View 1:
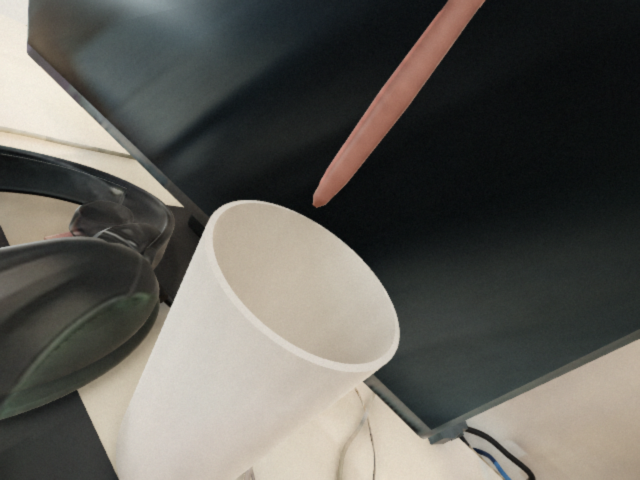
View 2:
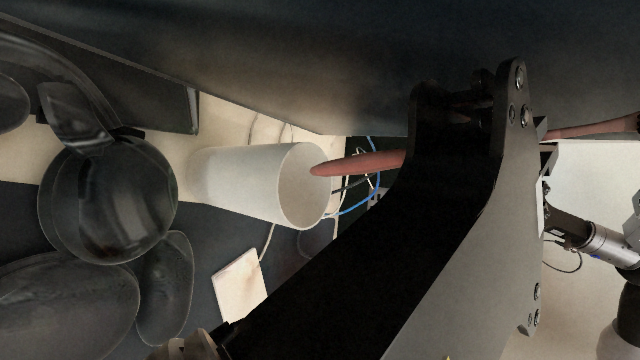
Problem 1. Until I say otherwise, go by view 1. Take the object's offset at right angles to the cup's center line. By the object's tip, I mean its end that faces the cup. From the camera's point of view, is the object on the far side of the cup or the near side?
The far side

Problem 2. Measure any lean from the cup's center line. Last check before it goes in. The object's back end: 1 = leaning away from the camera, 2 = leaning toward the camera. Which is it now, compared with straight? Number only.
1

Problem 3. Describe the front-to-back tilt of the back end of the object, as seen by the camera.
Leaning away from the camera

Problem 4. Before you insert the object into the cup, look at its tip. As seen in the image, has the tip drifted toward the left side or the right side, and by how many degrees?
The left side, 2 degrees

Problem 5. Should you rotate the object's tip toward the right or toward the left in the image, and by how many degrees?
Toward the right, 2°

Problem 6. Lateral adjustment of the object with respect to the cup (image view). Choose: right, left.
Right
